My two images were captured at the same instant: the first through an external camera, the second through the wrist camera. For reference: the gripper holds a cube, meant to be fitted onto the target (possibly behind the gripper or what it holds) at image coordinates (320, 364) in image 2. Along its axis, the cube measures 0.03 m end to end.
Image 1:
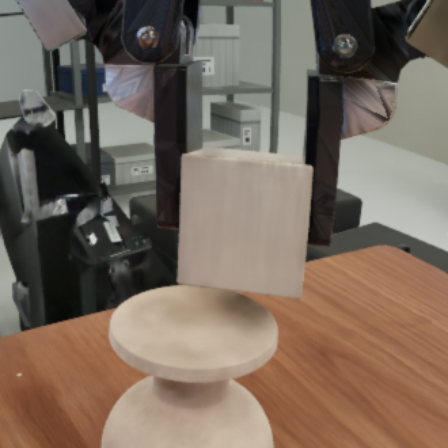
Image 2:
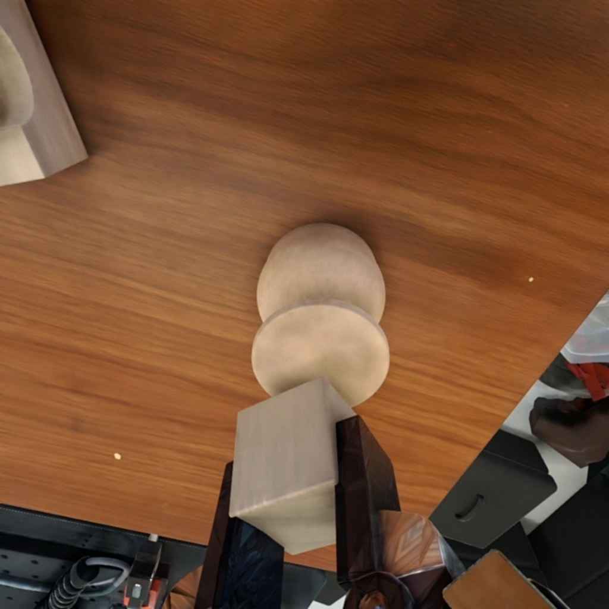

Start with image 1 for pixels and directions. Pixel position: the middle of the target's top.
[194, 321]

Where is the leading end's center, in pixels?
[244, 276]

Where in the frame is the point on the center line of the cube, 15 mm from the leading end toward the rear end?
[249, 215]

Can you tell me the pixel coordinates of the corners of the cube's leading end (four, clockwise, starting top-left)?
[197, 256], [301, 268], [301, 301], [176, 285]

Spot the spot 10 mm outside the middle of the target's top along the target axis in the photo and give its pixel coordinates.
[195, 283]

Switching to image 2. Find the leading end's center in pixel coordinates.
[304, 419]

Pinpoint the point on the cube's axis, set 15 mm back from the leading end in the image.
[306, 466]

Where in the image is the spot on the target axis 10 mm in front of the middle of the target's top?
[319, 387]

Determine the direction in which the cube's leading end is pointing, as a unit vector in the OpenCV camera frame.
[-0.04, -0.63, 0.78]

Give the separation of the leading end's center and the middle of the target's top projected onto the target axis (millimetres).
8.9

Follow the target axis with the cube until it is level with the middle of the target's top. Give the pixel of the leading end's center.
[305, 398]

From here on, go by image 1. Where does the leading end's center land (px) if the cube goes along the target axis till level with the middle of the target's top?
[241, 308]

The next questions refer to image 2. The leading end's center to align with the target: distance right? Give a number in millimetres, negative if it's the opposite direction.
4.0

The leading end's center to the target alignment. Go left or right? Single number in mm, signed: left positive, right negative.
-4.0

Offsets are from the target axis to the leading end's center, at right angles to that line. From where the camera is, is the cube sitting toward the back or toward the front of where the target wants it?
back

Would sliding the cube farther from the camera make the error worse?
Yes

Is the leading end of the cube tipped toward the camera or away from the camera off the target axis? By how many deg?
8 degrees toward

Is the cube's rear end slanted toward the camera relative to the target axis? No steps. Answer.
No

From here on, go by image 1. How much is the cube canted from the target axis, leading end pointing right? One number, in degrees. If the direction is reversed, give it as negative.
-2

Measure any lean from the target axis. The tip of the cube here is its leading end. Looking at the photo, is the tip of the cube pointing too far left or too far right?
It's pointing too far left.

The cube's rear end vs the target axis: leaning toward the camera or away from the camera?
Away

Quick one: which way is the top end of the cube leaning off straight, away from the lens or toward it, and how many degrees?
Away from the lens, 9°
